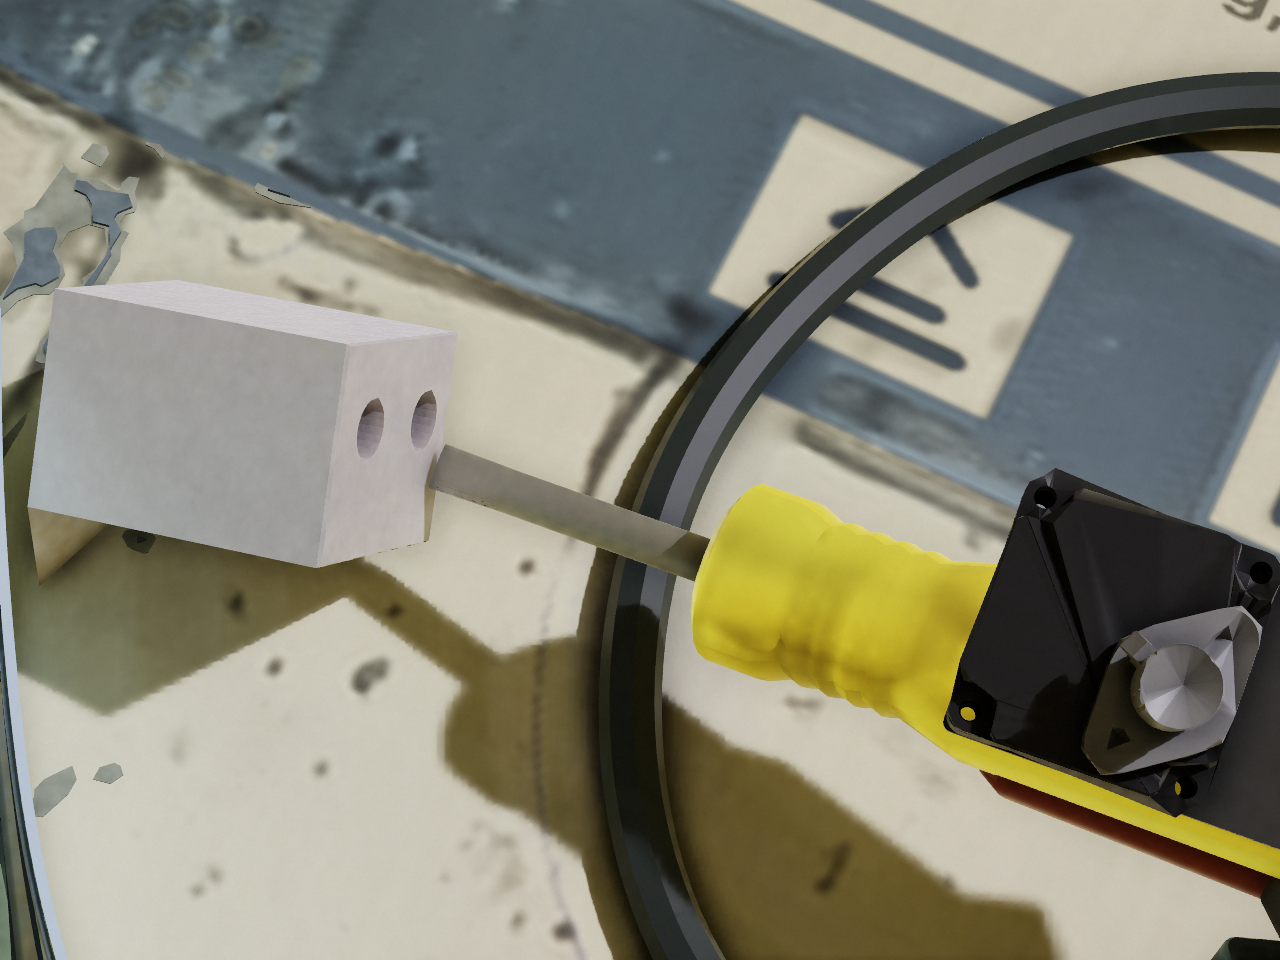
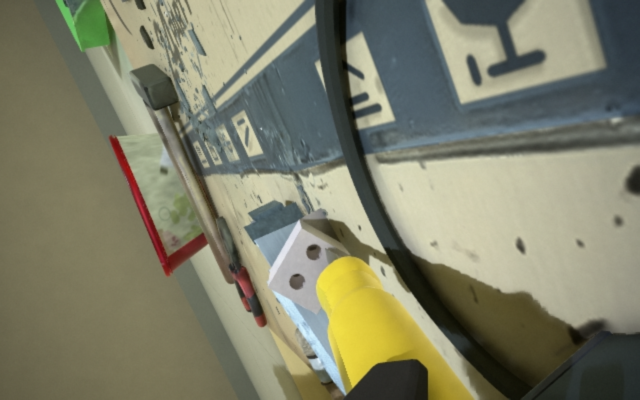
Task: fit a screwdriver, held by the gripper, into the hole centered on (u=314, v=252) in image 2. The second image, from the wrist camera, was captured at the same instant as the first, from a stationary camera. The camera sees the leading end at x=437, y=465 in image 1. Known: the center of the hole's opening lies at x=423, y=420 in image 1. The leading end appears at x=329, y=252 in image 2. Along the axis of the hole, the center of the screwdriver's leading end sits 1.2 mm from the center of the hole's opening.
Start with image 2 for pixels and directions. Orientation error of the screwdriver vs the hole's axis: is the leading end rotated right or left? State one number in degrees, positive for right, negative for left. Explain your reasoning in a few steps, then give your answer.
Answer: Leading end at x=329, y=252
50 mm back along its center line: x=348, y=288
If it were straight, that would be at x=340, y=273
The difference has a component of 7.6 px right
At about 2.42 px/mm, that's 7.6 / 2.42 = 3.1 mm
Its rear end leans asin(3.1 / 50) = 4° that way, so its leading end points left
So: -4

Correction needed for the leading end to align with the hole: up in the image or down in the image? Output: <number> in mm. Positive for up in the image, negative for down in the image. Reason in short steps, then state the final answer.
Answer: Leading end at x=329, y=252, hole at x=314, y=252
Gap along the axis ≈ 1.2 mm
Pushed straight in, it lands at x=328, y=251
Its miss has a component of 0.6 px up in the image
Scale that way ≈ 1.9 px/mm
Offset = 0.6 / 1.9 = 0.3 mm
So: -0.3

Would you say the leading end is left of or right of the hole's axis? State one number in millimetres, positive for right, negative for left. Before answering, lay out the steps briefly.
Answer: Leading end at x=329, y=252, hole at x=314, y=252
Gap along the axis ≈ 1.2 mm
Pushed straight in, it lands at x=328, y=251
Its miss has a component of 14.6 px right
Scale that way ≈ 1.91 px/mm
Offset = 14.6 / 1.91 = 7.6 mm
So: 7.6

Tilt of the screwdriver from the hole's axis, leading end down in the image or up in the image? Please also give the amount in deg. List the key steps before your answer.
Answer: Leading end at x=329, y=252
50 mm back along its center line: x=348, y=288
If it were straight, that would be at x=340, y=273
The difference has a component of 15.5 px down in the image
At about 2.4 px/mm, that's 15.5 / 2.4 = 6.5 mm
Its rear end leans asin(6.5 / 50) = 7° that way, so its leading end points up in the image
So: Up, 7 deg

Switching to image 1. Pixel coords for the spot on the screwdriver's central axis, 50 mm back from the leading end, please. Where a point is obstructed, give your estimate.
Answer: x=752, y=578

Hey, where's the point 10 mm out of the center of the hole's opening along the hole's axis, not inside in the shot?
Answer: x=489, y=433

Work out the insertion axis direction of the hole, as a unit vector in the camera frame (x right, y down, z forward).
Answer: [-0.93, -0.18, 0.33]

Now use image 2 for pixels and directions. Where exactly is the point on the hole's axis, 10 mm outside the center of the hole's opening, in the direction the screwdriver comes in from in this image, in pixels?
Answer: x=315, y=255

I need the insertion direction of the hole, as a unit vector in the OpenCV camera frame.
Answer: [-0.08, -0.06, 1.00]

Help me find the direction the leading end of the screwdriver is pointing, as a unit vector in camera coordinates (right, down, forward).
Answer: [-0.14, -0.19, 0.97]

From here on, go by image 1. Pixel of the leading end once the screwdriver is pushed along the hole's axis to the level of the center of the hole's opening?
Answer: x=429, y=464
